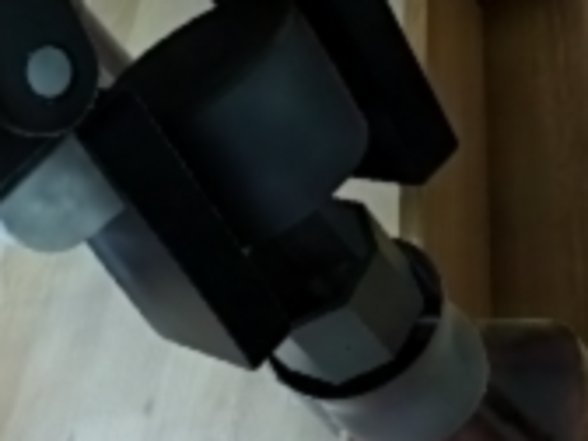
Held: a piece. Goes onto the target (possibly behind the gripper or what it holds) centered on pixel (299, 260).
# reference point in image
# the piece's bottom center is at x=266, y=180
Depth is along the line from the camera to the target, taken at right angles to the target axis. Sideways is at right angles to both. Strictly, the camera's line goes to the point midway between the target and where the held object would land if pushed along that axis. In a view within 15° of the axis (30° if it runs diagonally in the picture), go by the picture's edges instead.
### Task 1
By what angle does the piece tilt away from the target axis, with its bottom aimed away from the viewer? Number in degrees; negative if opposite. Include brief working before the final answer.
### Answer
Bottom at x=266, y=180
10 mm back along its center line: x=223, y=116
If it were straight, that would be at x=223, y=130
The difference has a component of 13.1 px away from the viewer
At about 5.18 px/mm, that's 13.1 / 5.18 = 2.5 mm
Its upper end leans asin(2.5 / 10) = 14° that way, so its bottom points toward the viewer
=> -14
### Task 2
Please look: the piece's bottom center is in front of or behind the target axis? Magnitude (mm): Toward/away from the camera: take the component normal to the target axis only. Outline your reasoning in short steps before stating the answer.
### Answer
Bottom at x=266, y=180, target at x=299, y=260
Gap along the axis ≈ 16.4 mm
Pushed straight on, it lands at x=328, y=252
Its miss has a component of 12.0 px toward the viewer
Scale that way ≈ 5.48 px/mm
Offset = 12.0 / 5.48 = 2.2 mm
=> in front, 2.2 mm
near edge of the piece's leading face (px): x=305, y=217
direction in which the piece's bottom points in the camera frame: [0.58, 0.72, 0.39]
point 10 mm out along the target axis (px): x=262, y=218
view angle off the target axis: 45°
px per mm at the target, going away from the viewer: 5.4
